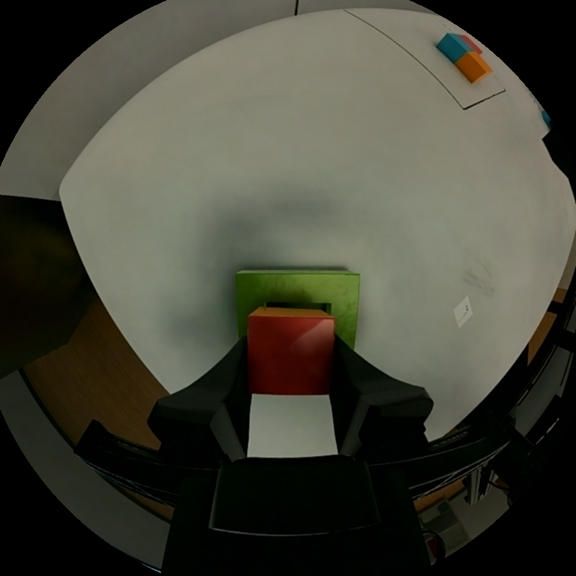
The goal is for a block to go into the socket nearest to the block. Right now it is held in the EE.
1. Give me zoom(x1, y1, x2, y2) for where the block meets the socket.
zoom(200, 230, 370, 400)
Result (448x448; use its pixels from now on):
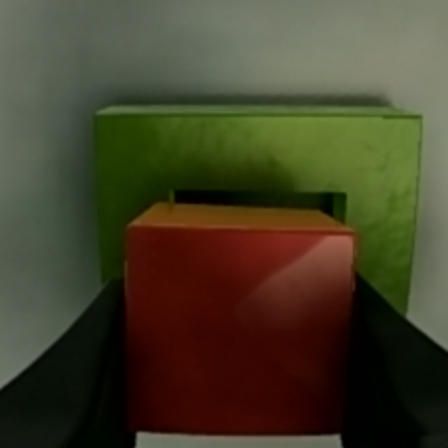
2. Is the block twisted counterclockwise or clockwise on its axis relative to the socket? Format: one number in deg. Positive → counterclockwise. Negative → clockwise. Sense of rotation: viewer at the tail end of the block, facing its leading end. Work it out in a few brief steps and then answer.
Across its leading end, its midline runs from (154, 284) to (317, 288)
Matched to the socket, that would run from (154, 286) to (317, 286)
So it's rolled about 2° clockwise
=> -2
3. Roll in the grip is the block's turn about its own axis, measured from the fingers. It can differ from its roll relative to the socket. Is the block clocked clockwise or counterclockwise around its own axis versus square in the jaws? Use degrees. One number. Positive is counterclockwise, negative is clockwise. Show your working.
Across its leading end, its midline runs from (154, 284) to (317, 288)
Square in the fingers, that would run from (154, 288) to (317, 284)
So it's rolled about 3° clockwise
=> -3
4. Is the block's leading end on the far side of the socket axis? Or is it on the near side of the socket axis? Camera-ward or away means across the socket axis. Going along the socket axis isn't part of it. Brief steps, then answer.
Leading end at (235, 287), socket at (257, 274)
Gap along the axis ≈ 8.8 mm
Pushed straight in, it lands at (234, 274)
Its miss has a component of 3.1 px to the near side
Scale that way ≈ 3.56 px/mm
Offset = 3.1 / 3.56 = 0.9 mm
=> near side
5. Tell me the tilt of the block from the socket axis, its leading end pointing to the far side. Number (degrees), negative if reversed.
9
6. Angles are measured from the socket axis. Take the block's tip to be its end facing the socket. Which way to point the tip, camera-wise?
Toward the camera.
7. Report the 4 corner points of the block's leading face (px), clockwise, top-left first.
(155, 202), (320, 207), (312, 364), (153, 360)
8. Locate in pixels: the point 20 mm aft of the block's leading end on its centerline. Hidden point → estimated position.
(237, 308)
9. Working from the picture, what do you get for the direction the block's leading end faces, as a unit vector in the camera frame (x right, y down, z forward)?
[-0.01, 0.01, 1.00]
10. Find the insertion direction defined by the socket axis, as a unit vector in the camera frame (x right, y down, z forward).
[-0.02, -0.16, 0.99]
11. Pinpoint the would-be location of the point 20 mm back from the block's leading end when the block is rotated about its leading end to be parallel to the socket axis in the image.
(238, 323)
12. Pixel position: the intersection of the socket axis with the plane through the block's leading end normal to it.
(259, 287)
